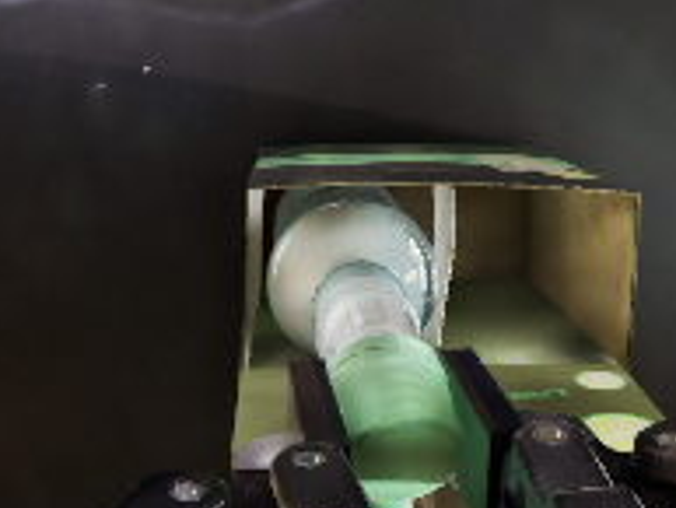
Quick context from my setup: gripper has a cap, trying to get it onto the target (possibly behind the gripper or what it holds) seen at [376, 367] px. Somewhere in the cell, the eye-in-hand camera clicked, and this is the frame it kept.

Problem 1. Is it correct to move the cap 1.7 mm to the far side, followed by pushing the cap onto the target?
No. Tilt the cap's rear end 24° to the near side, pivoting on its leading end. Then make that move, and slide it straight on.
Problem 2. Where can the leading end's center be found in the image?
(380, 379)
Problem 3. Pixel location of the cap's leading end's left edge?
(320, 394)
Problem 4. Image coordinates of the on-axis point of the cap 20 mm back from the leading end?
(398, 454)
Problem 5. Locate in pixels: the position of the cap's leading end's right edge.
(439, 362)
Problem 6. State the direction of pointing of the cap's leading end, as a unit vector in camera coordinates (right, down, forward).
[-0.07, -0.64, 0.77]
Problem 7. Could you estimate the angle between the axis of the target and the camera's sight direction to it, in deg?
22°
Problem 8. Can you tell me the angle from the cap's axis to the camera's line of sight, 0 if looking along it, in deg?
46°
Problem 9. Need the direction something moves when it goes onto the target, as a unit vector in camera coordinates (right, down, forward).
[0.04, -0.29, 0.96]
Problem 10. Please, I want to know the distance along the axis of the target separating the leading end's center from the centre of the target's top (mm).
10.8 mm
